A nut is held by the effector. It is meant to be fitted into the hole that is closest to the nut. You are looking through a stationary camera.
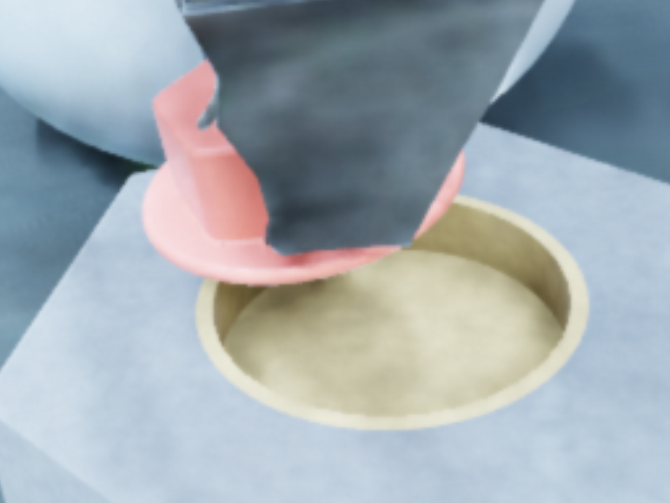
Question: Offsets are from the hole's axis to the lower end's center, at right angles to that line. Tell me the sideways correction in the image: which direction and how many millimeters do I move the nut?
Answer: Right, 8 mm
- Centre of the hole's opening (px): (389, 291)

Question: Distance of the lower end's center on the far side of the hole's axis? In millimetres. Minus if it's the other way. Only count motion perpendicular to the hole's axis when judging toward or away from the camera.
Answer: 5

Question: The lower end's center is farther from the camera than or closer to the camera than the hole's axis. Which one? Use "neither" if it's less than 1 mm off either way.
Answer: Farther
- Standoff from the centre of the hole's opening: 11 mm

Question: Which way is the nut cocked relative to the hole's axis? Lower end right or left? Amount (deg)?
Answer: Right, 7°

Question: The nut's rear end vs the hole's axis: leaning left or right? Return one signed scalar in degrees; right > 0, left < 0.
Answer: -7
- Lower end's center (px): (304, 187)
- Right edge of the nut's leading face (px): (464, 160)

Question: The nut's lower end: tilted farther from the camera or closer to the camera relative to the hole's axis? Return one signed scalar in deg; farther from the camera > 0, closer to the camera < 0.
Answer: 1
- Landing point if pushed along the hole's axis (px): (311, 271)
